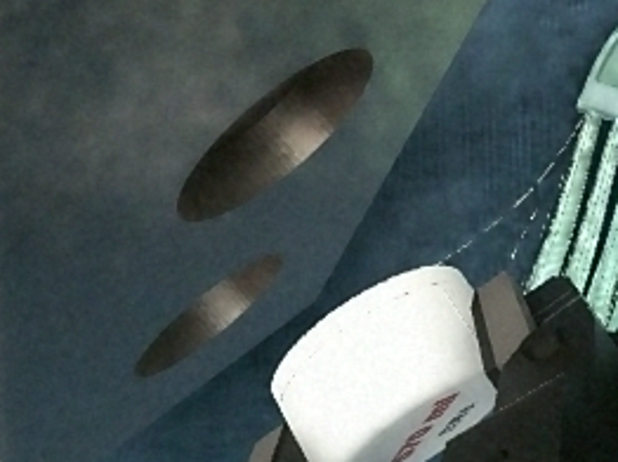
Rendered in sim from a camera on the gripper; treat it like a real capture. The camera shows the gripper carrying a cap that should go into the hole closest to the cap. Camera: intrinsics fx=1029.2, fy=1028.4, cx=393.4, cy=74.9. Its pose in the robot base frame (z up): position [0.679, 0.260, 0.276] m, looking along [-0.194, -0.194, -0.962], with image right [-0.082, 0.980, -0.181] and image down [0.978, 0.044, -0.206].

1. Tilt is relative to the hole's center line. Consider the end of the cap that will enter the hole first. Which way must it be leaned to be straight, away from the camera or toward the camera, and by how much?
Toward the camera, 13.6°
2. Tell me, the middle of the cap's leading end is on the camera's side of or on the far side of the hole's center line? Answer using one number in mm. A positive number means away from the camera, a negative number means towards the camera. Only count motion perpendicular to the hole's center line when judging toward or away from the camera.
9.2
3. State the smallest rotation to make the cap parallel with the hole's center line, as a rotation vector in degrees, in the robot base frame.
[-11, 10, 6]
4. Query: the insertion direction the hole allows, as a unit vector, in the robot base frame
[-0.69, -0.72, 0.00]
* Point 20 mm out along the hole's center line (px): [366, 238]
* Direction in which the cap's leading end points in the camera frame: [-0.51, -0.69, 0.51]
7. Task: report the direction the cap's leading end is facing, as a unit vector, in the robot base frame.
[-0.73, -0.63, -0.25]
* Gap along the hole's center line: 29.1 mm
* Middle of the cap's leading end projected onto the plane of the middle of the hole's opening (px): [247, 187]
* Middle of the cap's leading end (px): [368, 332]
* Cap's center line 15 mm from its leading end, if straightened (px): [435, 413]
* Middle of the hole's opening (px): [279, 137]
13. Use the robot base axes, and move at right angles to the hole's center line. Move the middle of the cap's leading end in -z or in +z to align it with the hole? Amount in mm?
+z, 7.8 mm
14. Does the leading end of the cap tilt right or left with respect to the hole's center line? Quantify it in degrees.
Right, 7.6 degrees
